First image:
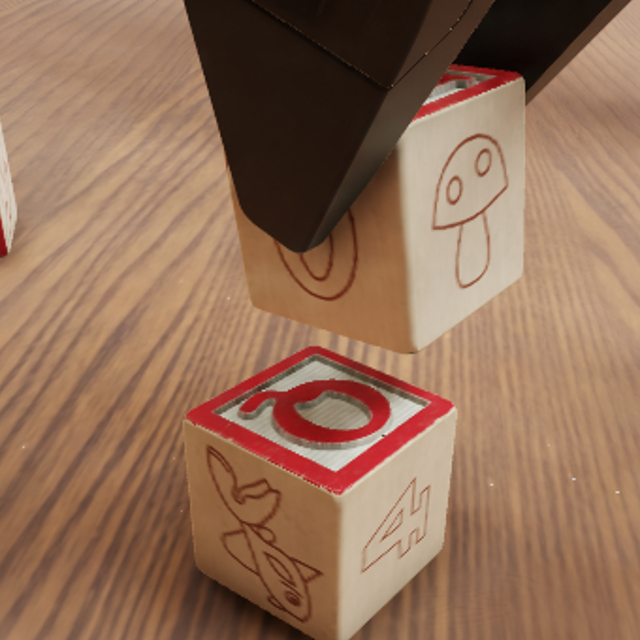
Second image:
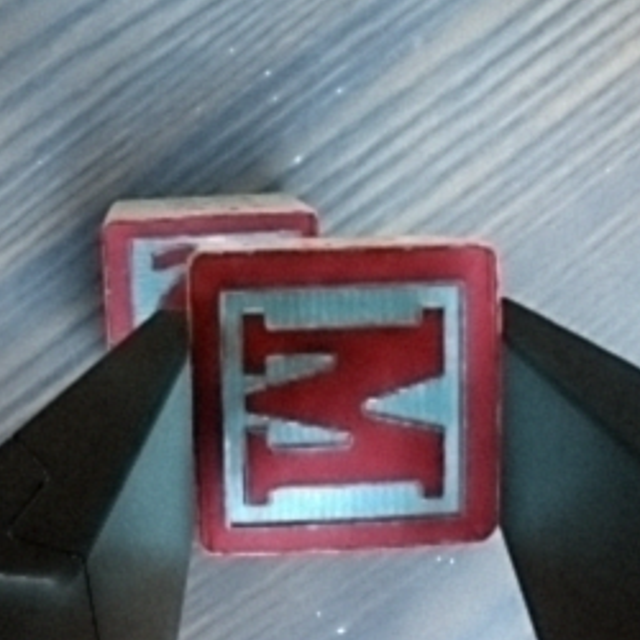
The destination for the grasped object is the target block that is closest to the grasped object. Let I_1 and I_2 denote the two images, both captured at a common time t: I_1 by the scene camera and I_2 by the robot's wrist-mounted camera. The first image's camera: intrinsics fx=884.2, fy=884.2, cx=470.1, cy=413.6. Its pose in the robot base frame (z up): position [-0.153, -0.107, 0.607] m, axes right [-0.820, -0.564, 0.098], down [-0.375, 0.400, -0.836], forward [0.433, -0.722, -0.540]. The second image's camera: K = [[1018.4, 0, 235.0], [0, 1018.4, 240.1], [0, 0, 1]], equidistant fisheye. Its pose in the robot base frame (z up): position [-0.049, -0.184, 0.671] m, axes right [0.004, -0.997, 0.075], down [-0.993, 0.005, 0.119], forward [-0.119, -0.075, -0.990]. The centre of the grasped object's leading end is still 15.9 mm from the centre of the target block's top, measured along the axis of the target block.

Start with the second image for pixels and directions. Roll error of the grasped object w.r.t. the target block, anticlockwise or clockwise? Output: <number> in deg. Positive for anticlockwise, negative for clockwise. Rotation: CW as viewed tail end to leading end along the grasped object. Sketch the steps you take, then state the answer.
Across its leading end, its midline runs from (201, 362) to (441, 354)
Matched to the target block, that would run from (202, 364) to (441, 352)
So it's rolled about 1° clockwise
=> -1
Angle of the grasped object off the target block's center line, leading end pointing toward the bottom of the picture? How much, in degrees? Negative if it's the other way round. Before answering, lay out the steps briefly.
Leading end at (322, 358)
20 mm back along its center line: (338, 386)
If it were straight, that would be at (352, 403)
The difference has a component of 17.0 px toward the top of the picture
At about 9.19 px/mm, that's 17.0 / 9.19 = 1.8 mm
Its tail end leans asin(1.8 / 20) = 5° that way, so its leading end points toward the bottom of the picture
=> 5
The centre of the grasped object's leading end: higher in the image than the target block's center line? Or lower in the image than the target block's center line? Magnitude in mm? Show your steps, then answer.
Leading end at (322, 358), target block at (215, 321)
Gap along the axis ≈ 15.9 mm
Pushed straight on, it lands at (304, 332)
Its miss has a component of 12.1 px toward the bottom of the picture
Scale that way ≈ 7.08 px/mm
Offset = 12.1 / 7.08 = 1.7 mm
=> Lower, 1.7 mm
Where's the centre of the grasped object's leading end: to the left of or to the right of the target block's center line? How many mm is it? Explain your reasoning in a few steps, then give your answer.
Leading end at (322, 358), target block at (215, 321)
Gap along the axis ≈ 15.9 mm
Pushed straight on, it lands at (304, 332)
Its miss has a component of 89.1 px to the right
Scale that way ≈ 7.21 px/mm
Offset = 89.1 / 7.21 = 12.4 mm
=> Right, 12.4 mm
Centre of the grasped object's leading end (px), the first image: (390, 291)
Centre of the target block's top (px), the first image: (324, 408)
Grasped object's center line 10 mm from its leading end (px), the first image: (385, 228)
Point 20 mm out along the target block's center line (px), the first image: (326, 287)
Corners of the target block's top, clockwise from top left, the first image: (175, 415), (313, 340), (462, 403), (340, 497)
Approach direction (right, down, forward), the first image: [-0.10, 0.84, 0.54]
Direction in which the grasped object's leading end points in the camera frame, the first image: [0.02, 0.83, 0.55]
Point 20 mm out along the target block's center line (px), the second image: (225, 355)
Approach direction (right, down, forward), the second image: [-0.08, -0.12, 0.99]
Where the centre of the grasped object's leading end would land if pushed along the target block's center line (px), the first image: (385, 382)
